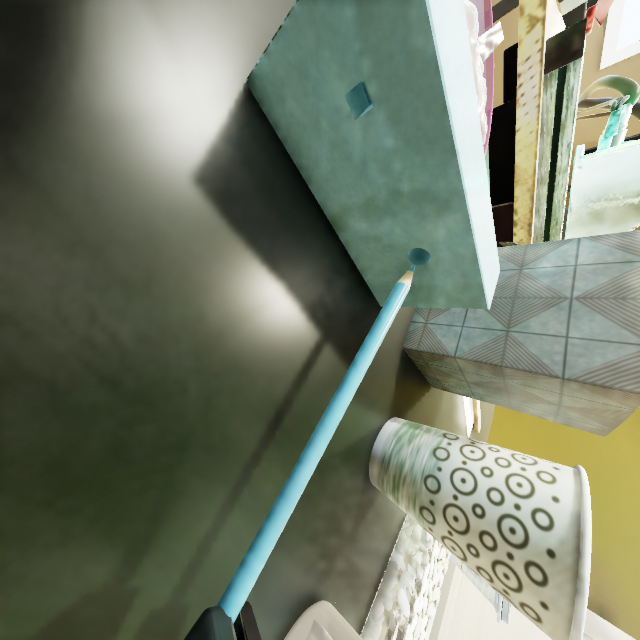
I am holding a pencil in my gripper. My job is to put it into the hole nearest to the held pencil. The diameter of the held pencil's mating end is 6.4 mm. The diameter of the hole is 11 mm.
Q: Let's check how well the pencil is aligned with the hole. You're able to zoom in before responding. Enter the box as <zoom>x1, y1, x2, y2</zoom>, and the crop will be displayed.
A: <zoom>360, 230, 460, 330</zoom>
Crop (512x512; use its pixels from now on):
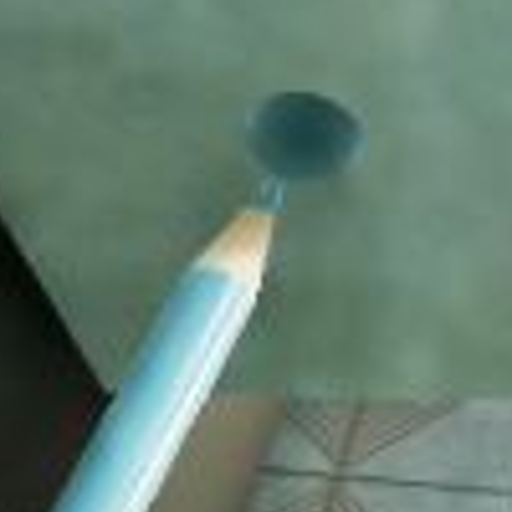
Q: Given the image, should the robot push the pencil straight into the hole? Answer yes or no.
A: No. Tilt the pencil's rear end 2.1° right and 5.1° to the near side, pivoting on its leading end. Then push it straight in.
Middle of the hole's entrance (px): [301, 137]
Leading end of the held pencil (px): [277, 179]
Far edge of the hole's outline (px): [283, 176]
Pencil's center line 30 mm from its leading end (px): [144, 425]
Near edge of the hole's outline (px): [322, 96]
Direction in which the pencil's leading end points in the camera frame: [0.52, -0.80, 0.30]
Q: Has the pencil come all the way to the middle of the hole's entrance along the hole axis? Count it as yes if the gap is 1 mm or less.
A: No
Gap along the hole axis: 6.1 mm
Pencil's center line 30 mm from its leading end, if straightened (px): [162, 416]
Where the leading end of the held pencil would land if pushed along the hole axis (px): [298, 137]
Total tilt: 5.5°
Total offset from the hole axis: 0.4 mm
